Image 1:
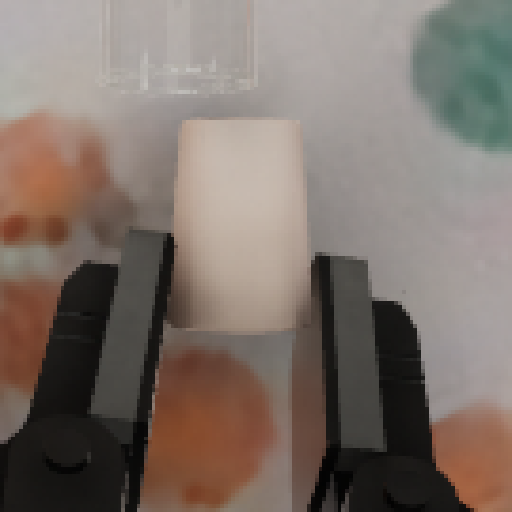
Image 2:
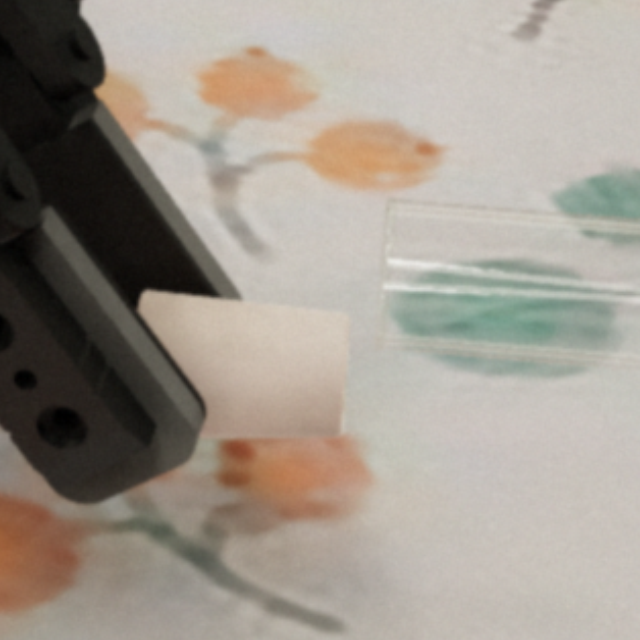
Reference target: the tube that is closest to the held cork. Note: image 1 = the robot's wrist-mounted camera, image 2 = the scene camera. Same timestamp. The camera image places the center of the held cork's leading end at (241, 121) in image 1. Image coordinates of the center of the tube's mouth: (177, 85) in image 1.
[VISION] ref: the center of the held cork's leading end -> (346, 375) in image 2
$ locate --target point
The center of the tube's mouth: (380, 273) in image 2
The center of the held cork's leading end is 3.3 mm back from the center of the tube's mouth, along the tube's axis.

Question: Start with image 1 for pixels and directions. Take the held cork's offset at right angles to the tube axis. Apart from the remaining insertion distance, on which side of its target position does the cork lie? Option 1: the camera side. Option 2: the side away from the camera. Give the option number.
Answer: 2
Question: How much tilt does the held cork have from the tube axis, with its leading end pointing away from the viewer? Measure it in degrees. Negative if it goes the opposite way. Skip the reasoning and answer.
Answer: -2
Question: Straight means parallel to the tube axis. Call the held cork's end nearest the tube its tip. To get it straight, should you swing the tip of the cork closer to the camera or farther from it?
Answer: farther
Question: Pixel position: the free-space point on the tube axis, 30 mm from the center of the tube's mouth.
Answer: (176, 329)
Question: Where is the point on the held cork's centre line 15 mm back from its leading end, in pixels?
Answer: (240, 234)
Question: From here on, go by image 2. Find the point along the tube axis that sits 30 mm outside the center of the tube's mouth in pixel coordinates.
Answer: (149, 254)
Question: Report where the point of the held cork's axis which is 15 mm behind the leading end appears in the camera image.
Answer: (230, 369)
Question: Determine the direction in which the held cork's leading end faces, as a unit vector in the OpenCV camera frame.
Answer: [0.99, 0.05, -0.11]
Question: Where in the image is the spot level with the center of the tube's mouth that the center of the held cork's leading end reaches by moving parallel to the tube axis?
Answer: (372, 377)
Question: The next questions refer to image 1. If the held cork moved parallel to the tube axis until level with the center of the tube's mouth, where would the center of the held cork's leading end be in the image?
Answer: (241, 96)
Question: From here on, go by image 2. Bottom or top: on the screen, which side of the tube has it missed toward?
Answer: bottom
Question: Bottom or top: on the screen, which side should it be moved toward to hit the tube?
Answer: top
